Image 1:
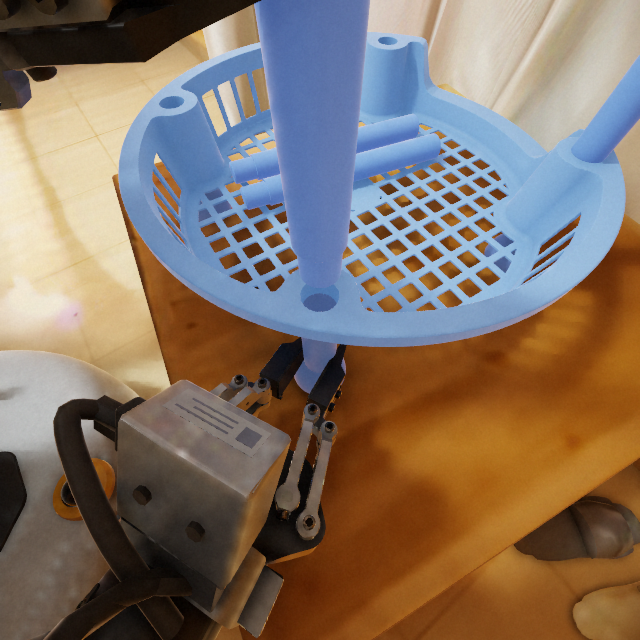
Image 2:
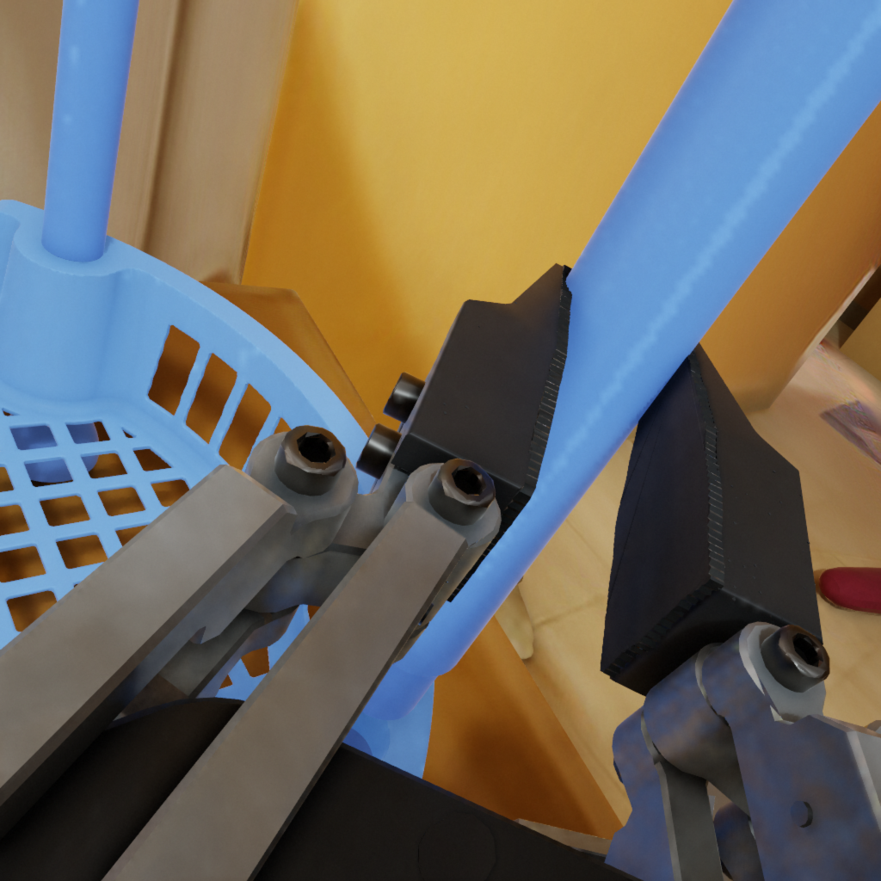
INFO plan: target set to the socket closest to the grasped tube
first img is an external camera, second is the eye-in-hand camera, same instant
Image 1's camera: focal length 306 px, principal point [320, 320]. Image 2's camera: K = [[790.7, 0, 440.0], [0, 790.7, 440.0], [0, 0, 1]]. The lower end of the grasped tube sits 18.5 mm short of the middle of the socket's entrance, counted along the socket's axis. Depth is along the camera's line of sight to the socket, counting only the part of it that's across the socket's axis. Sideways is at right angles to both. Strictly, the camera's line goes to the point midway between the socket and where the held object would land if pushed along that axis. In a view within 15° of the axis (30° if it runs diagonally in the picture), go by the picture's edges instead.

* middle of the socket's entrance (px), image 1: [319, 295]
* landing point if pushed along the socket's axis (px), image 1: [320, 296]
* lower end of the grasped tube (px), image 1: [320, 271]
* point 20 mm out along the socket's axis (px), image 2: [379, 681]
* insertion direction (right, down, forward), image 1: [0.00, 0.49, 0.87]
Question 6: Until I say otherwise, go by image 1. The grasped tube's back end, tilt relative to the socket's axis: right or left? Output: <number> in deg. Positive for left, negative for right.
1.2
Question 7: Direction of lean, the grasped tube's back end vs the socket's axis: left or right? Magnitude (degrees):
left, 1.2°
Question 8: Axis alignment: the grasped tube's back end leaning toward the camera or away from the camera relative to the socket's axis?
toward
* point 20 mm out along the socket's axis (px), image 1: [319, 268]
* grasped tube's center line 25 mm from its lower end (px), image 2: [424, 617]
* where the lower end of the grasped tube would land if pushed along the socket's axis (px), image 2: [353, 730]
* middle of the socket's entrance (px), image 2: [351, 731]
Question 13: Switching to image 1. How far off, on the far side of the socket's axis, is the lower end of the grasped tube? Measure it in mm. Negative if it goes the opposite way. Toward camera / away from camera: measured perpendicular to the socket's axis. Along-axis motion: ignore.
-0.5
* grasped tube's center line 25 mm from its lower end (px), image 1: [319, 230]
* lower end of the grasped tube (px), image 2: [379, 685]
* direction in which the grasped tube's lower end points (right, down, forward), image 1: [0.02, 0.45, 0.89]
